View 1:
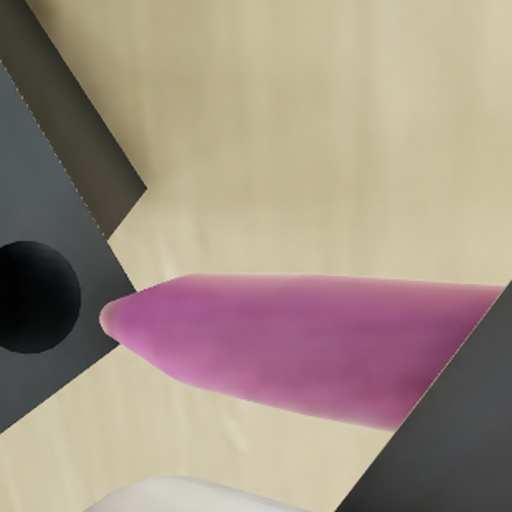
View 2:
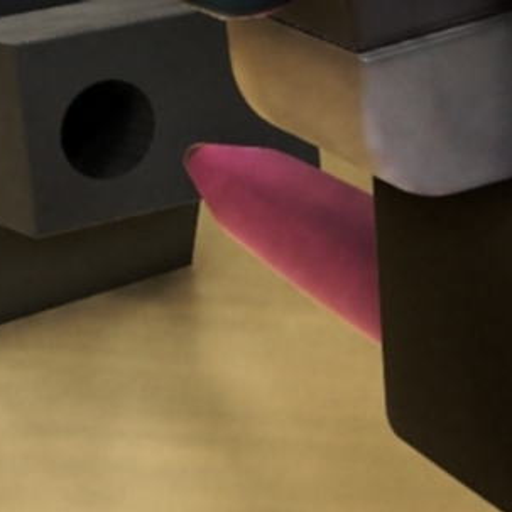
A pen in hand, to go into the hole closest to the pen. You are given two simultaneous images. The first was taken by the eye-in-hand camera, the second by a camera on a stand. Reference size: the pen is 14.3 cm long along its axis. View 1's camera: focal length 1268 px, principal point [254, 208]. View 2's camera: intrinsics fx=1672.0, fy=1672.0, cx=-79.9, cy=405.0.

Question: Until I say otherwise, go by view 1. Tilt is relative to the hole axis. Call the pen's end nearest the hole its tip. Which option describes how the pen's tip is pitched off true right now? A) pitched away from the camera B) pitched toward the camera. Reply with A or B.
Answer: B
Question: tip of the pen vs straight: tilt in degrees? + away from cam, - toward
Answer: -9°
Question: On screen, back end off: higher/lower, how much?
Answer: Higher, 4°
